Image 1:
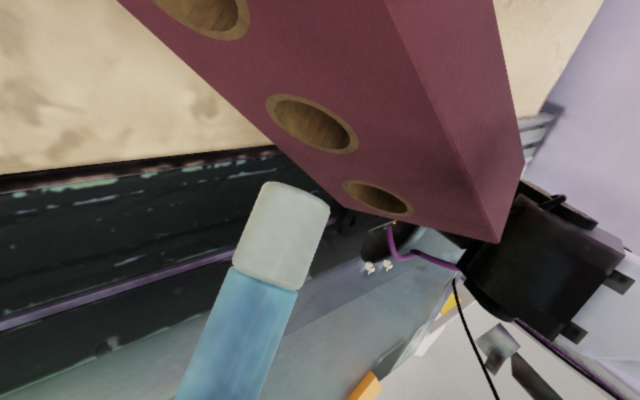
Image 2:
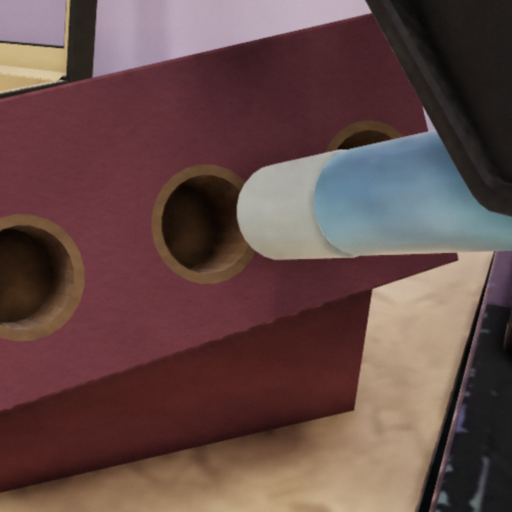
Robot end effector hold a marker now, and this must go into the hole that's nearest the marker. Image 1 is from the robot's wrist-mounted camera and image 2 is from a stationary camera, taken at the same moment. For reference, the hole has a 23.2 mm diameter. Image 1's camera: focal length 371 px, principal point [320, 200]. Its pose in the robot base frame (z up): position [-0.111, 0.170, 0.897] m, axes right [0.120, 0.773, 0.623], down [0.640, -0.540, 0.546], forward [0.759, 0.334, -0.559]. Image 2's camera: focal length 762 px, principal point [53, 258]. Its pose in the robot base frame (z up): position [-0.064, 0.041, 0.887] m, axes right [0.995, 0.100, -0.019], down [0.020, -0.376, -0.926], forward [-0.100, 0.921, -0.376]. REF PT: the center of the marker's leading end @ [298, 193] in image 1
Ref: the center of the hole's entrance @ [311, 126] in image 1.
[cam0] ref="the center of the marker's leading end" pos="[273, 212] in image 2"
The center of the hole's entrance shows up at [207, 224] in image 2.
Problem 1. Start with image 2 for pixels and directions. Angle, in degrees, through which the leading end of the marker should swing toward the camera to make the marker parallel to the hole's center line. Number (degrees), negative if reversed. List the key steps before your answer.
If it were straight, the marker would be seen about 30° from end-on
It's seen about 36° from end-on
Its back end leans 36 - 30 = 6° away from the camera, so its leading end points toward the camera
So: -6
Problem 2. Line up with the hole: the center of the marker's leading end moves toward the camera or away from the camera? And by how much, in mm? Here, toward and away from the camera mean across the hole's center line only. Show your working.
Image 2: leading end at [273, 212], hole at [207, 224]
Image 1: leading end at [298, 193], hole at [311, 126]
Let g be the gap along the axis, d the offset away from image 2's camera, and s the offset downward in image 2
s ≈ -1.0 mm
In image 2 it looks 14.1 mm out along the axis: 0.43 g + 0.9 d + 0.01 s = 14.1
In image 1 it looks 18.3 mm out along the axis: 0.92 g + 0.31 d + 0.24 s = 18.3
Solving: g = 17.7 mm, d = 7.2 mm
So: toward, 7.2 mm
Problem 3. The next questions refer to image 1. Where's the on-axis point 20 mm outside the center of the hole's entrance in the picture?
[280, 189]
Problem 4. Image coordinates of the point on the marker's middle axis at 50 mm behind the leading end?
[228, 368]
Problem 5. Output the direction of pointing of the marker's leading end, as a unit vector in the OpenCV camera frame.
[0.36, -0.92, 0.16]
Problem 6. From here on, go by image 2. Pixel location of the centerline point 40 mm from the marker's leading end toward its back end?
[418, 194]
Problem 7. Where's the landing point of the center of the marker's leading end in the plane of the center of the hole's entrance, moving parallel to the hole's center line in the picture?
[234, 217]
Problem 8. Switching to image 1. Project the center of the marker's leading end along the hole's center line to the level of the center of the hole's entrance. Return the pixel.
[324, 141]
